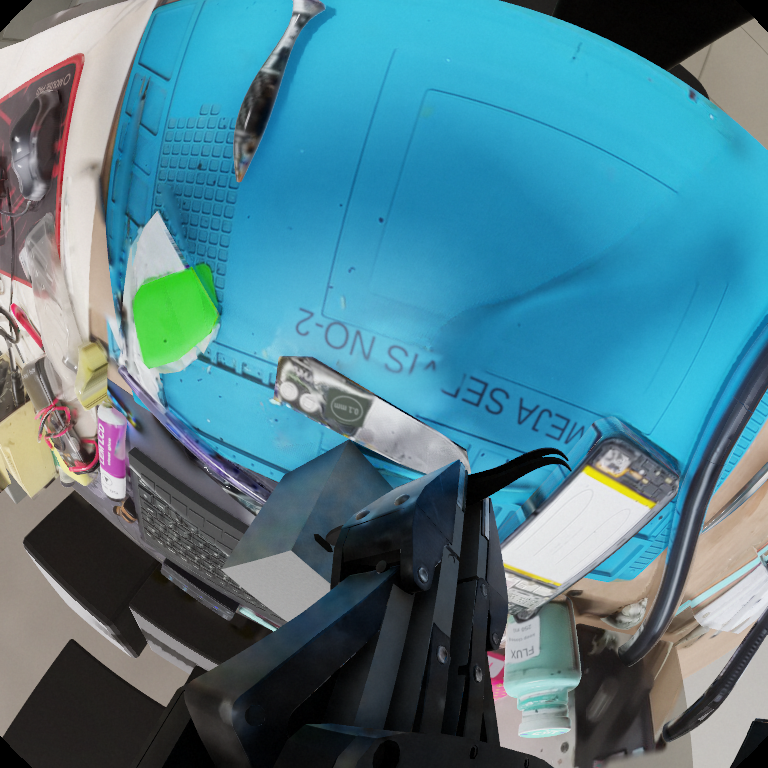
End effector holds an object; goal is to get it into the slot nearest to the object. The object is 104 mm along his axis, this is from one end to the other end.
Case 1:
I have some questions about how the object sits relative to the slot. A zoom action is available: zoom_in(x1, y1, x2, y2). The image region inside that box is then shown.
zoom_in(280, 470, 380, 570)
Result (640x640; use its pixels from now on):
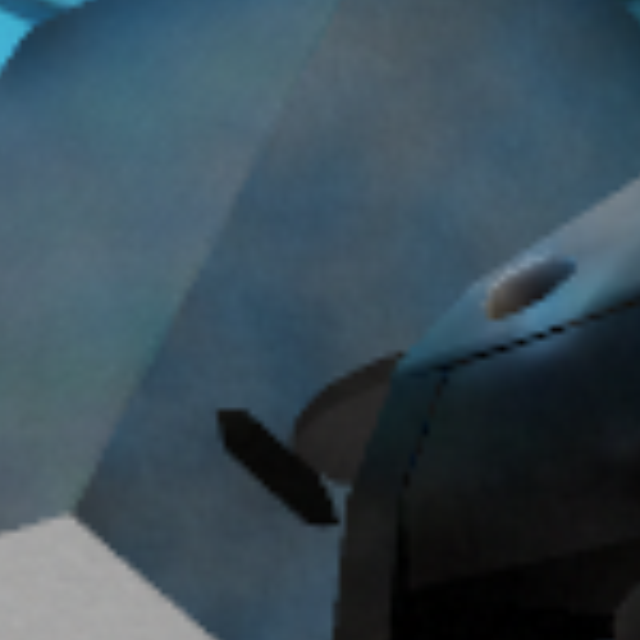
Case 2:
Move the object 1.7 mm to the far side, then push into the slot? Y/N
No. That move goes the wrong way. Move the object 1.7 mm to the near side. Then guide it straight in.
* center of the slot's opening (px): [277, 468]
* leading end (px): [314, 453]
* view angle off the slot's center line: 45.1°
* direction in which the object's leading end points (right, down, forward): [-0.77, 0.47, 0.43]
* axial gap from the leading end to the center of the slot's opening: 2.3 mm
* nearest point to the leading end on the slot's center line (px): [299, 461]
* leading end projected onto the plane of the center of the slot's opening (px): [292, 460]
